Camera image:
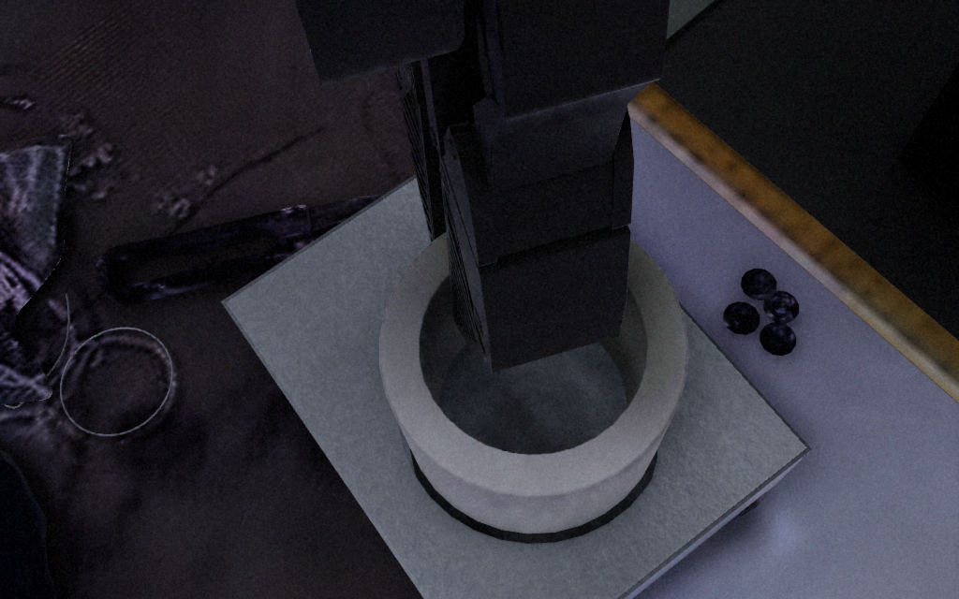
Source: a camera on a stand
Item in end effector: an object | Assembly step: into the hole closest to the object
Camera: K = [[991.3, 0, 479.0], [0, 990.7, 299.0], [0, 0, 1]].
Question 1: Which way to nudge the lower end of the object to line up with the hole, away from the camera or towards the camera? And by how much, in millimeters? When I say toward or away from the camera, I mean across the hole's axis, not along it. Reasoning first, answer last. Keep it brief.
Lower end at (532, 403), hole at (533, 405)
Gap along the axis ≈ 0.9 mm
Pushed straight in, it lands at (532, 405)
Its miss has a component of 0.8 px away from the camera
Scale that way ≈ 3.84 px/mm
Offset = 0.8 / 3.84 = 0.2 mm
=> towards, 0.2 mm
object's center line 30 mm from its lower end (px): (532, 366)
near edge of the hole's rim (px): (533, 543)
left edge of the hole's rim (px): (397, 405)
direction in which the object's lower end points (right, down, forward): [0.05, 0.38, 0.92]
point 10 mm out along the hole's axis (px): (532, 393)
